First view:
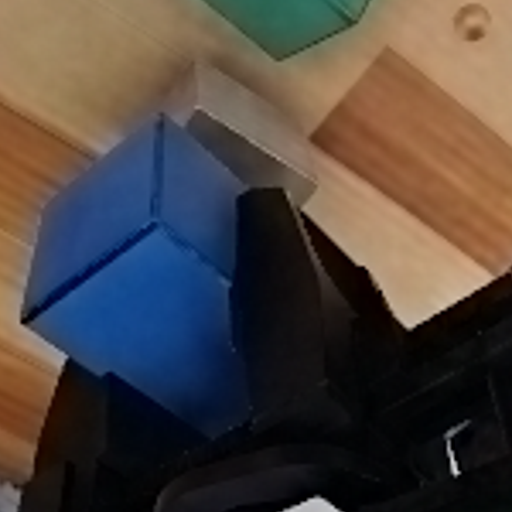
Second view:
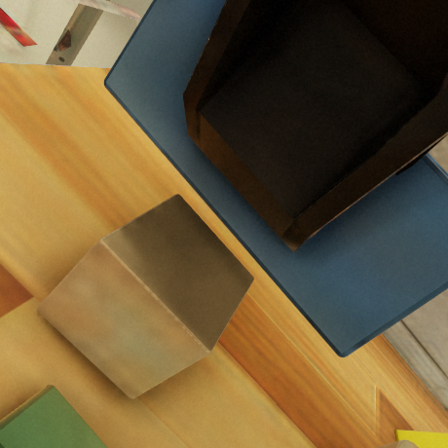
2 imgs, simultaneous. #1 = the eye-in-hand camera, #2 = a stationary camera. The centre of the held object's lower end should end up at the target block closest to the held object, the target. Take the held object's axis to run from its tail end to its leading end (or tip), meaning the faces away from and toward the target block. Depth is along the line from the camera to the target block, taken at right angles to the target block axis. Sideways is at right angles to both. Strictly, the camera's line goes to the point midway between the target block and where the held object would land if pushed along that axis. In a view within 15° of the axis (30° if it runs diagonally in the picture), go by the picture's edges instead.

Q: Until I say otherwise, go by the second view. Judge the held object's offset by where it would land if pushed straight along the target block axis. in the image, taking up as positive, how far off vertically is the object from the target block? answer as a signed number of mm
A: +1.1 mm
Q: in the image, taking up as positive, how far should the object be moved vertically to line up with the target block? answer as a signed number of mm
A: -1.1 mm
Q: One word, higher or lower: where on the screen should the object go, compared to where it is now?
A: lower
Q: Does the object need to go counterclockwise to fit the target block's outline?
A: Yes
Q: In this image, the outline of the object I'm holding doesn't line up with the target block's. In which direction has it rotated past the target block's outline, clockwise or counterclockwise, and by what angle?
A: Clockwise, 13°.
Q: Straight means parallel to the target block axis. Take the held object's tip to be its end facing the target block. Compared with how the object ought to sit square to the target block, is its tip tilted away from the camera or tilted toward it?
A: Toward it
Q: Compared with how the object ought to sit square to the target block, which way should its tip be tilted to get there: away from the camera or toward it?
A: Away from the camera
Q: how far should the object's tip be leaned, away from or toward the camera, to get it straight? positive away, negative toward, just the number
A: +7°
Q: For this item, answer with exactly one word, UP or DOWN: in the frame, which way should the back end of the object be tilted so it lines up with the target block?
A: DOWN
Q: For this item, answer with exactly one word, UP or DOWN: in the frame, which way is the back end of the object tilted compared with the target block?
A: UP
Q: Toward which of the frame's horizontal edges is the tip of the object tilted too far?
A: Toward the bottom edge
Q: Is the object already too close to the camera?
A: No
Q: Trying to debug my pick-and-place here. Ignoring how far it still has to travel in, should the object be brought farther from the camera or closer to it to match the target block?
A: Closer
